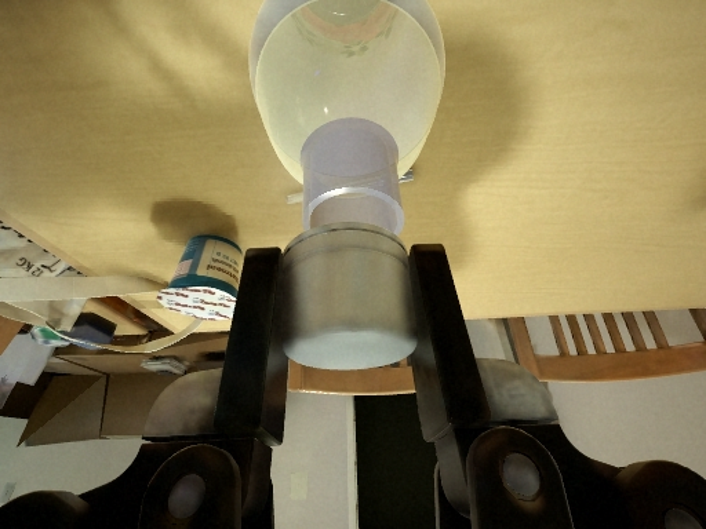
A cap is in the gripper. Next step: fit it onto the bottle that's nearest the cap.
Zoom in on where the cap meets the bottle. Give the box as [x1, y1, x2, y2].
[190, 90, 500, 400]
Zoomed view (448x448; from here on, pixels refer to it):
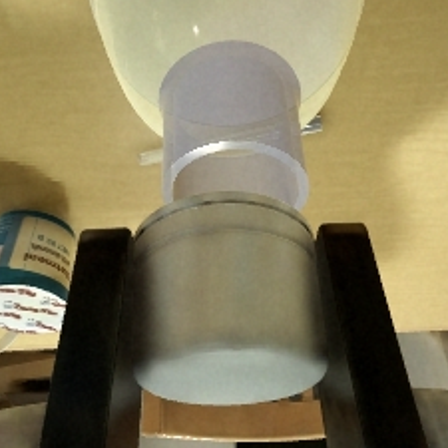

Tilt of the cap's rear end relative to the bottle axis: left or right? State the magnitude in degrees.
Right, 1 degree

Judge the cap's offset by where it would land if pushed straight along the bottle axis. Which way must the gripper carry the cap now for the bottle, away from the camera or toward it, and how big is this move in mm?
Toward the camera, 7.3 mm.

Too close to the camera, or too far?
Too far.

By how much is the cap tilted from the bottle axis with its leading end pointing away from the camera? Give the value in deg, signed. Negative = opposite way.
0

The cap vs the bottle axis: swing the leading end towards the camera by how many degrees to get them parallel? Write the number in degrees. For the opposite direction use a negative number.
0
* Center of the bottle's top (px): (236, 196)
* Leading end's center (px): (223, 246)
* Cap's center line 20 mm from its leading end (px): (226, 356)
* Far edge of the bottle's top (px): (236, 237)
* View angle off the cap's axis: 57 degrees
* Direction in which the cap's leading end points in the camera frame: [-0.04, -0.84, 0.53]

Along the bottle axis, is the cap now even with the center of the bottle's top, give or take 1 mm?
No
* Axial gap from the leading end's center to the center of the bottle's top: 5.4 mm
